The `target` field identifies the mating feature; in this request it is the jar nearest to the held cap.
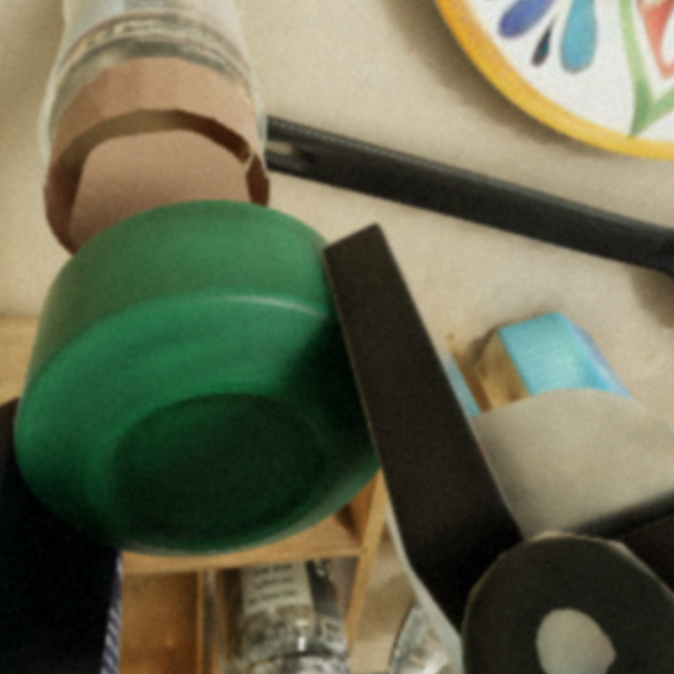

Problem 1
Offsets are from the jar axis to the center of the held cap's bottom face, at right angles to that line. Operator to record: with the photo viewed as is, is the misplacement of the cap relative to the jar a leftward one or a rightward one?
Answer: Rightward
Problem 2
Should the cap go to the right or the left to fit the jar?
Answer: It should go to the left.
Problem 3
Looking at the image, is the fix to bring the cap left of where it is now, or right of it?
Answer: The fix is to bring it left.
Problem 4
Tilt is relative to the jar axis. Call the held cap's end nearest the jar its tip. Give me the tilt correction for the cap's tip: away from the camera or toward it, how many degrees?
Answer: Toward the camera, 4°
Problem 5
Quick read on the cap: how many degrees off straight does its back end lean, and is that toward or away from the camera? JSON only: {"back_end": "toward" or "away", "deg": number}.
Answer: {"back_end": "toward", "deg": 4}
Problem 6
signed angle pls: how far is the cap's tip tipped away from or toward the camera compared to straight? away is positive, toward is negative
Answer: +4°
